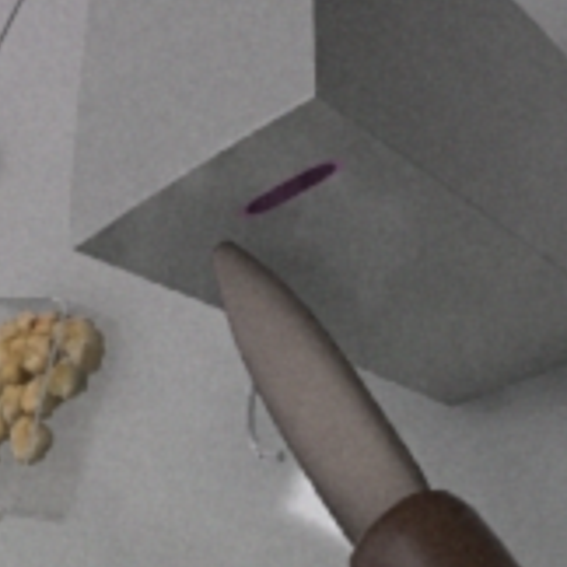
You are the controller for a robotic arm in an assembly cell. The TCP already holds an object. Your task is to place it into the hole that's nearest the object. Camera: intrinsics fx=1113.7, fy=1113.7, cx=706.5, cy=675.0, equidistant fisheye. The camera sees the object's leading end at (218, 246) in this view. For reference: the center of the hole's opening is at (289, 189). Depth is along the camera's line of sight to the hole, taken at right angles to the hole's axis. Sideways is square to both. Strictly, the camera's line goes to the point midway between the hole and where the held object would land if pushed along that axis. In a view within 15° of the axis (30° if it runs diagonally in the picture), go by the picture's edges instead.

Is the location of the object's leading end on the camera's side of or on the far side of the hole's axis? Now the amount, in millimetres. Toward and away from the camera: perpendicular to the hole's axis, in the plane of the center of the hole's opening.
Far side, 4.5 mm
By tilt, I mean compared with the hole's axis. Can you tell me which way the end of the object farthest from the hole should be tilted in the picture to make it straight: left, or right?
Left
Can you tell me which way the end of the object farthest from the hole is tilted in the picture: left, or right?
Right
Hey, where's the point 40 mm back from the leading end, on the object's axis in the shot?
(382, 504)
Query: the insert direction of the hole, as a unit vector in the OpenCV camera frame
[-0.19, -0.98, 0.11]
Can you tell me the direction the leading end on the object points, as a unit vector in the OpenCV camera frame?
[-0.58, -0.81, 0.04]
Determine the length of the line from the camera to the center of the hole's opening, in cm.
13.8 cm
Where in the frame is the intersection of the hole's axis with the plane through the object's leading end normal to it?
(291, 219)
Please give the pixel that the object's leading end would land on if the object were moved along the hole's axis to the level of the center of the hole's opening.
(217, 216)
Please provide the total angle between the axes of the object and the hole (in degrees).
24.8°
